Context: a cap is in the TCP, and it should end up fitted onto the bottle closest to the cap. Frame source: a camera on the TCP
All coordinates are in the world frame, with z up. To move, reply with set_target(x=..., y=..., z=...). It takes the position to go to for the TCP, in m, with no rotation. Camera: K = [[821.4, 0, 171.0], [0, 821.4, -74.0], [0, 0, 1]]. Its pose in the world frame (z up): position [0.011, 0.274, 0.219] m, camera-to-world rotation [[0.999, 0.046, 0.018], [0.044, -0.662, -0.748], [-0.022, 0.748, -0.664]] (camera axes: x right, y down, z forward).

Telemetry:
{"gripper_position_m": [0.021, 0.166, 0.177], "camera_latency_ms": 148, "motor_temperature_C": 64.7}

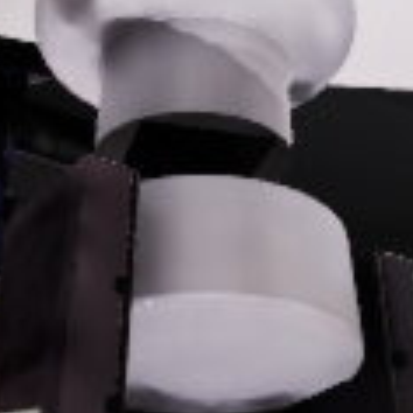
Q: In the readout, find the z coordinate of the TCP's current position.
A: 0.177

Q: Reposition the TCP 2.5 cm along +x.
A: set_target(x=0.046, y=0.166, z=0.177)

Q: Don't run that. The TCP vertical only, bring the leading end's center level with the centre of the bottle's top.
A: set_target(x=0.021, y=0.166, z=0.161)
